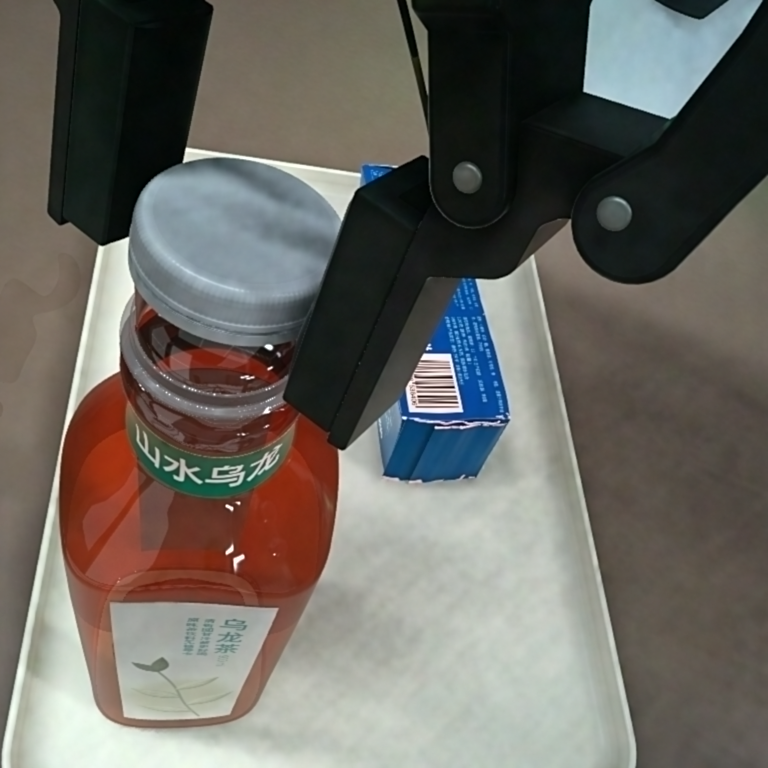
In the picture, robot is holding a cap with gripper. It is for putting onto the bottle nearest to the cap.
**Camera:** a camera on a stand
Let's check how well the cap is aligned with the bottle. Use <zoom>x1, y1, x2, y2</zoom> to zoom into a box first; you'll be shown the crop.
<zoom>90, 140, 420, 470</zoom>
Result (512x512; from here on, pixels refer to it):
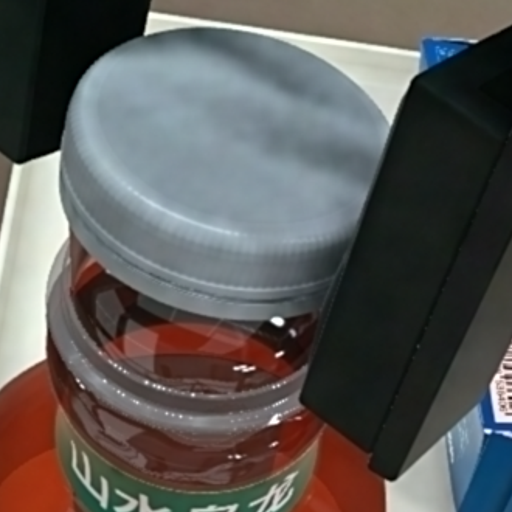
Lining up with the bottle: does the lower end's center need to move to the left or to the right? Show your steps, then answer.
Lower end at [228, 197], bottle at [212, 232]
Gap along the axis ≈ 5.0 mm
Pushed straight on, it lands at [224, 224]
Its miss has a component of 10.9 px to the right
Scale that way ≈ 8.09 px/mm
Offset = 10.9 / 8.09 = 1.3 mm
Answer: Left
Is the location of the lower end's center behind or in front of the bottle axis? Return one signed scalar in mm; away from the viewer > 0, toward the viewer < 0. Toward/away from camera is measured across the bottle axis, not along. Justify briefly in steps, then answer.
Lower end at [228, 197], bottle at [212, 232]
Gap along the axis ≈ 5.0 mm
Pushed straight on, it lands at [224, 224]
Its miss has a component of 10.1 px away from the viewer
Scale that way ≈ 6.09 px/mm
Offset = 10.1 / 6.09 = 1.7 mm
Answer: +1.7
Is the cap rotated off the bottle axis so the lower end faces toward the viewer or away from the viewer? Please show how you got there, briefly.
If it were straight, the cap would be seen about 41° from end-on
It's seen about 47° from end-on
Its top leans 47 - 41 = 6° away from the viewer, so its lower end points toward the viewer
Answer: Toward
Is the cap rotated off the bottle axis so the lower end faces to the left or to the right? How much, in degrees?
Left, 3°
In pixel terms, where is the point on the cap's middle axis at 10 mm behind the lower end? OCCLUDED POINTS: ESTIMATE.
[241, 136]
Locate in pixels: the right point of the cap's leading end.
[386, 228]
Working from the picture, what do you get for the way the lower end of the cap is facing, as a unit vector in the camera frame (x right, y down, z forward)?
[-0.28, 0.61, 0.74]
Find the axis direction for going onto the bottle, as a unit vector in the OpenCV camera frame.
[-0.24, 0.54, 0.80]
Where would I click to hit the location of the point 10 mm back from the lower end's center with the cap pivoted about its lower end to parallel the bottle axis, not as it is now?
[236, 141]
